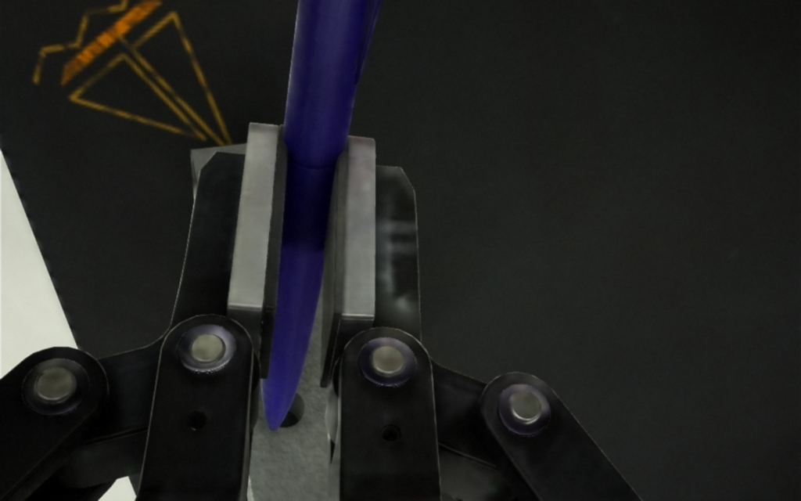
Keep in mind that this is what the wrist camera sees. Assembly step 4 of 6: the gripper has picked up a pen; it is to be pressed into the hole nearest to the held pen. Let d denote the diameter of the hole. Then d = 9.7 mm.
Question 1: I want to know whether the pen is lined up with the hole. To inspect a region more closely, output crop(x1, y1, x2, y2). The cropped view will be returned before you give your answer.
crop(160, 321, 340, 501)
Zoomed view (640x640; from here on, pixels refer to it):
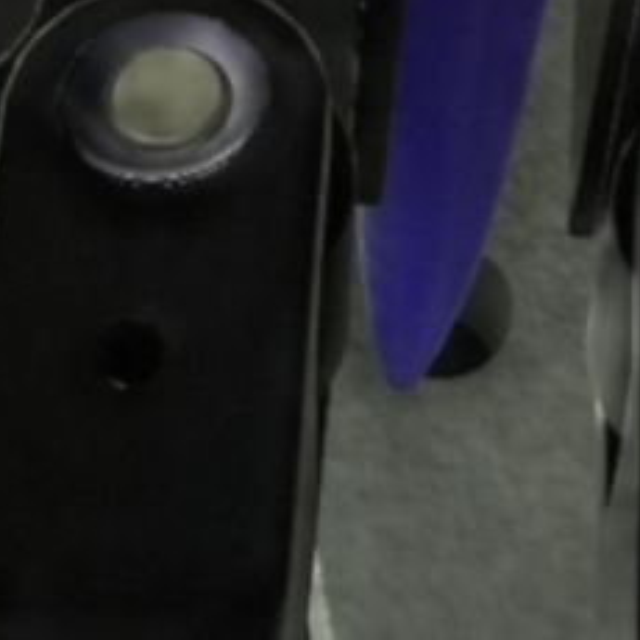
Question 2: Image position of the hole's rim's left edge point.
(370, 298)
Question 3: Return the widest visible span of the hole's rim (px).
144
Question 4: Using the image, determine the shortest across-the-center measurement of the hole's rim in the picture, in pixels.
137
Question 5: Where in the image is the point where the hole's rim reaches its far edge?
(452, 241)
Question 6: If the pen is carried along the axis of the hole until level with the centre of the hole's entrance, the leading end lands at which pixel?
(400, 387)
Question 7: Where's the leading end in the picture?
(402, 375)
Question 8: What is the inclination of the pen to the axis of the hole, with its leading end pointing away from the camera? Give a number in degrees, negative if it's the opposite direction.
-14
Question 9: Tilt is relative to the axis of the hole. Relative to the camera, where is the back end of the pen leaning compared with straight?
Away from the camera
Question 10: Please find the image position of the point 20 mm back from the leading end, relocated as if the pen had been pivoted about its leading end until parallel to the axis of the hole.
(416, 281)
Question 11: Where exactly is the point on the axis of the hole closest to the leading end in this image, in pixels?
(443, 295)
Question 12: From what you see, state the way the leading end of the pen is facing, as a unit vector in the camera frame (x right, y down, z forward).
[-0.18, 0.67, 0.72]
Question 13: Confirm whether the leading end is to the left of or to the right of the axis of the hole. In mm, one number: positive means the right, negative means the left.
-1.9
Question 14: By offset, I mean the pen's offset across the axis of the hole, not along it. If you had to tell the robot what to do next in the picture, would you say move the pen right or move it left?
I'd say move it right.
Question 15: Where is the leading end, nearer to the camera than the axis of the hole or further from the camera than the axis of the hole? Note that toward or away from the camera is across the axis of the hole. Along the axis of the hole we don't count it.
nearer
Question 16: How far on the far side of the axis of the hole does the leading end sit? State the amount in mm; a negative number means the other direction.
-5.8
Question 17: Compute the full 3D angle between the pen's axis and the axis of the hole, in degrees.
14
